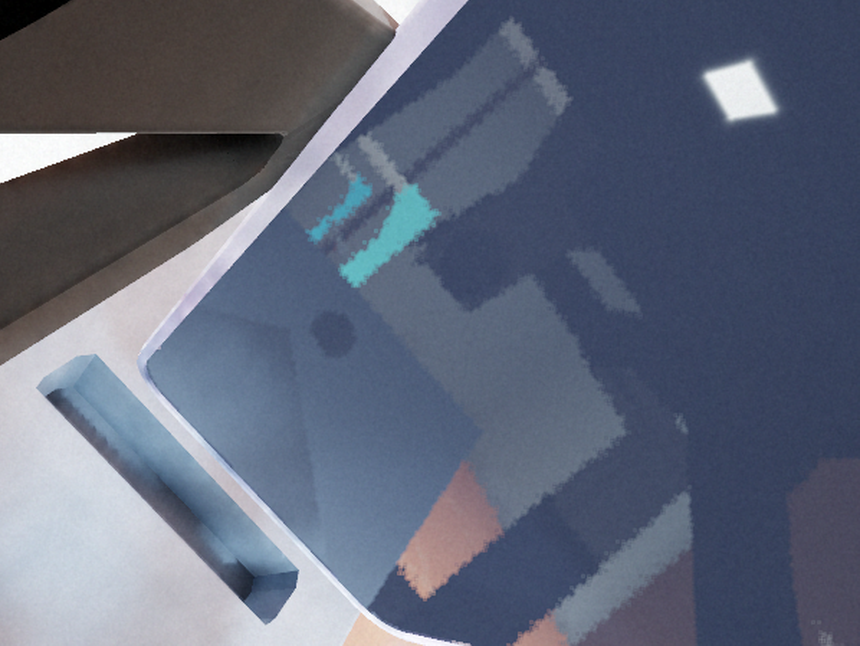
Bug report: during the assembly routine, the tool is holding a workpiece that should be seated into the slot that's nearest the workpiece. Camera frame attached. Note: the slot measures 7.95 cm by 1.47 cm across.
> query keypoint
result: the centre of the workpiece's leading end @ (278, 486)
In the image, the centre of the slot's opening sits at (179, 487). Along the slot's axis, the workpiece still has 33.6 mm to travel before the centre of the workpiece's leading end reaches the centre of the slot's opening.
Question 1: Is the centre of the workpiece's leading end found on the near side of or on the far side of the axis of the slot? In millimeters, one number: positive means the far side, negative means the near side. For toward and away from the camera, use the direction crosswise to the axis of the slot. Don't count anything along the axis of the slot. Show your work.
Leading end at (278, 486), slot at (179, 487)
Gap along the axis ≈ 33.6 mm
Pushed straight in, it lands at (215, 509)
Its miss has a component of 27.3 px to the far side
Scale that way ≈ 4.21 px/mm
Offset = 27.3 / 4.21 = 6.5 mm
Answer: 6.5

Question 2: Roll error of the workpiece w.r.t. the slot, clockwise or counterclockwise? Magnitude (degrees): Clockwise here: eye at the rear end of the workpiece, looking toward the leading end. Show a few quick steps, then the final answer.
Across its leading end, its midline runs from (166, 365) to (381, 595)
Matched to the slot, that would run from (168, 364) to (380, 598)
So it's rolled about 1° counterclockwise
Answer: 1 degree counterclockwise

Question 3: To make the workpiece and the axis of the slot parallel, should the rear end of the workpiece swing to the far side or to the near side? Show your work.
Leading end at (278, 486)
50 mm back along its center line: (425, 459)
If it were straight, that would be at (440, 424)
The difference has a component of 25.6 px to the near side
At about 5.09 px/mm, that's 25.6 / 5.09 = 5.0 mm
Its rear end leans asin(5.0 / 50) = 6° that way, so its leading end points to the far side
Answer: far side
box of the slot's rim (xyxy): [32, 347, 304, 628]
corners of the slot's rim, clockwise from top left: (32, 384), (90, 347), (304, 575), (268, 628)
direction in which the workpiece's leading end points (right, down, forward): [-0.57, 0.33, 0.75]
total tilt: 7 degrees
